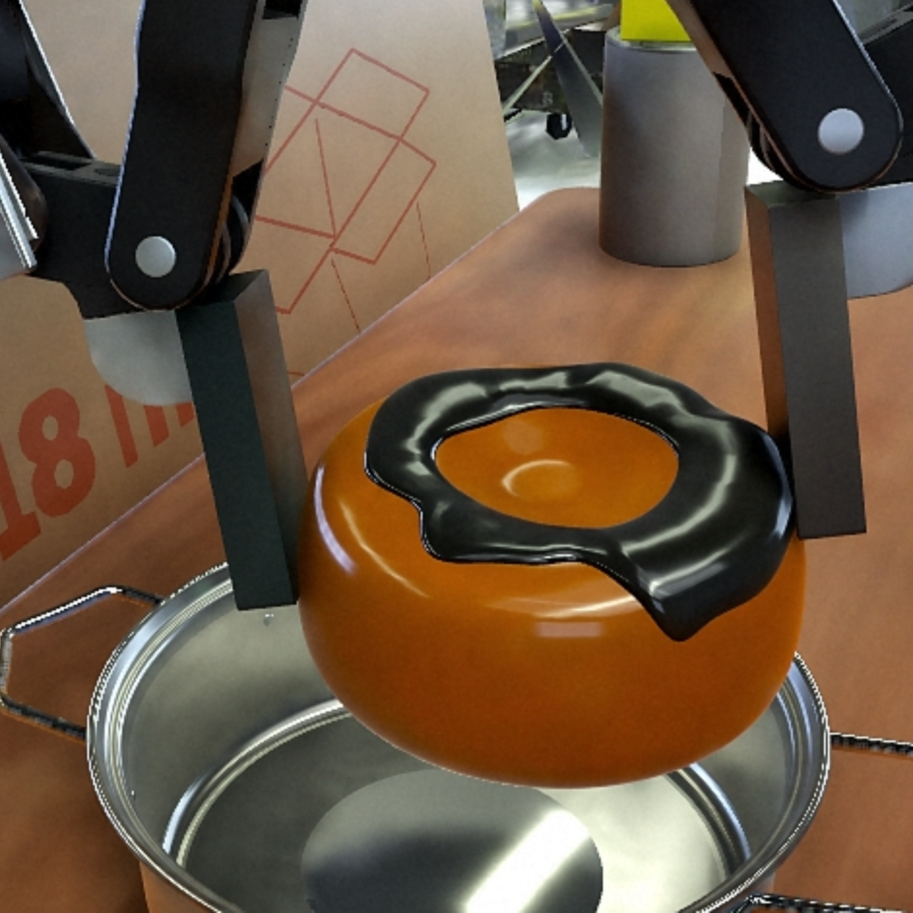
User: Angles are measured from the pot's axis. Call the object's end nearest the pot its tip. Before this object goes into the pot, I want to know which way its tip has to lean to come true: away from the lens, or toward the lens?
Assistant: Toward the lens
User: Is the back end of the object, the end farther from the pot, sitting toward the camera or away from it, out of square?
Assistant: Toward the camera
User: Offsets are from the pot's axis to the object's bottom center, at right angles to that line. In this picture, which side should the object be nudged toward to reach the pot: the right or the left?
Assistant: It should be nudged toward the left.
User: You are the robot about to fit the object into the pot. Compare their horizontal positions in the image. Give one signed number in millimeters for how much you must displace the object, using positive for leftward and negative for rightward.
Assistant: +12.2 mm
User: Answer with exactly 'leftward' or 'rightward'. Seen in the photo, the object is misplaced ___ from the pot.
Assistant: rightward
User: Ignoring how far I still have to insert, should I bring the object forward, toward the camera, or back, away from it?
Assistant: I should bring it back.
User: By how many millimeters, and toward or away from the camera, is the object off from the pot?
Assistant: 8.6 mm toward the camera.
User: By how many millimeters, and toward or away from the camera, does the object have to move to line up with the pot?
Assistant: 8.6 mm away from the camera.
